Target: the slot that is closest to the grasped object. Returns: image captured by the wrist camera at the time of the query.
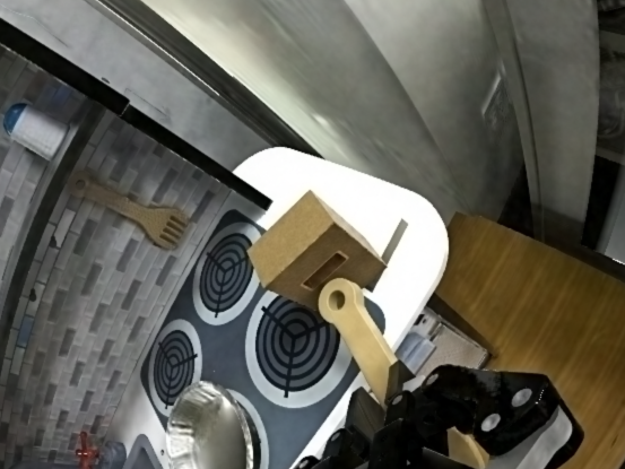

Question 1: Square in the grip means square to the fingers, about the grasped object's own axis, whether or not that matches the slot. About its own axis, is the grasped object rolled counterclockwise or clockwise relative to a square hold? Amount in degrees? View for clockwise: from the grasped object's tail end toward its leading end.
counterclockwise, 4 deg
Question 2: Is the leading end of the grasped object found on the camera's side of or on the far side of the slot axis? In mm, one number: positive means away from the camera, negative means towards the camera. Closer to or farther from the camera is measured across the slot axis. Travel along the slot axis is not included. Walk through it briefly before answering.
Leading end at (330, 285), slot at (324, 271)
Gap along the axis ≈ 9.6 mm
Pushed straight in, it lands at (324, 275)
Its miss has a component of 3.1 px away from the camera
Scale that way ≈ 0.88 px/mm
Offset = 3.1 / 0.88 = 3.5 mm
So: 3.5
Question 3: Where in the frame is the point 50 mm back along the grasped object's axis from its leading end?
(367, 346)
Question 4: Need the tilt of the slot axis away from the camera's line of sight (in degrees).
54 deg
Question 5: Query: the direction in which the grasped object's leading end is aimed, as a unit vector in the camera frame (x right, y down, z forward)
[-0.42, -0.67, 0.62]
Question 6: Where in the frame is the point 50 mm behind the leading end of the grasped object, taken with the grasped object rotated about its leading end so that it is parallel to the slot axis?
(368, 346)
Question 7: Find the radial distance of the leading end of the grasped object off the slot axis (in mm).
3.9 mm
